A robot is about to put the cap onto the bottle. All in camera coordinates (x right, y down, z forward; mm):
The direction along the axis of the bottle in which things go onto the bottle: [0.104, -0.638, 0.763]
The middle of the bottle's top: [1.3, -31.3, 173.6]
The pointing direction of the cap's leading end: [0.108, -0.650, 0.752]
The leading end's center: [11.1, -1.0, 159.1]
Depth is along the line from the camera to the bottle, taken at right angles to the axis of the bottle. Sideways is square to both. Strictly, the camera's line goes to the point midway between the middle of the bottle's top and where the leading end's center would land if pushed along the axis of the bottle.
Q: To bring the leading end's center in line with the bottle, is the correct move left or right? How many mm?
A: 14.1 mm left
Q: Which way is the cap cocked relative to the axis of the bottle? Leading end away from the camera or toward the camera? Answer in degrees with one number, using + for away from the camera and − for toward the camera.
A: -1
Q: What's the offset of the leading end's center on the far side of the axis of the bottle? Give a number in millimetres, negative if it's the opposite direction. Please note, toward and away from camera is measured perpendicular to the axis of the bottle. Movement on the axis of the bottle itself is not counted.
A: 12.7
